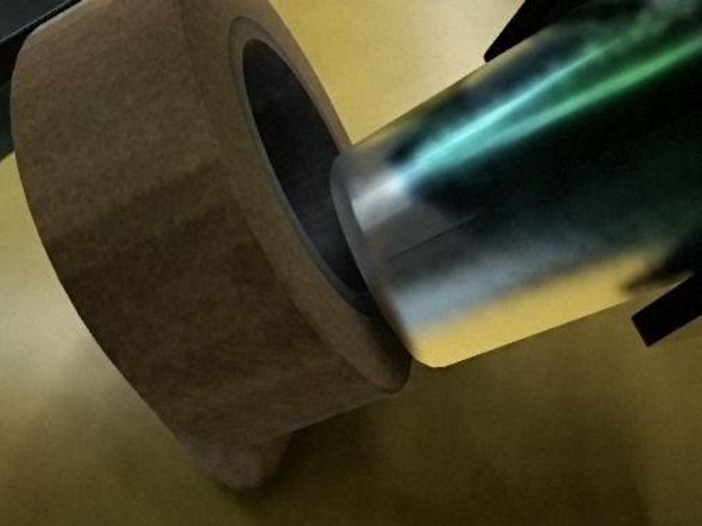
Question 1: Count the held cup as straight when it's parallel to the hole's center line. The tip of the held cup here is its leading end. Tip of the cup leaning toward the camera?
Yes
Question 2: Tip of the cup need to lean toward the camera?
No
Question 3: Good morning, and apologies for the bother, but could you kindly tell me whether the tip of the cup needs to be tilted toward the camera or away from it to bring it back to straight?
Away
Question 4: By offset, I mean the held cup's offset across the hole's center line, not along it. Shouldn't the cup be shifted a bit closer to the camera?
Yes
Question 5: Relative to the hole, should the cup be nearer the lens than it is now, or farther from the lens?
Nearer
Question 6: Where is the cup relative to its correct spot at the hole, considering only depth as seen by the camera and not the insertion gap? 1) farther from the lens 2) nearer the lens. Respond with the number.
1
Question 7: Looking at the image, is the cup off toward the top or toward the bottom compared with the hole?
It's off toward the bottom of the image.
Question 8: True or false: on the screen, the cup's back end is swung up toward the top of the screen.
True
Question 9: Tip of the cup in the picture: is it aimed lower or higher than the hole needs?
lower
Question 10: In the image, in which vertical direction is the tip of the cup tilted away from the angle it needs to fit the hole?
Down
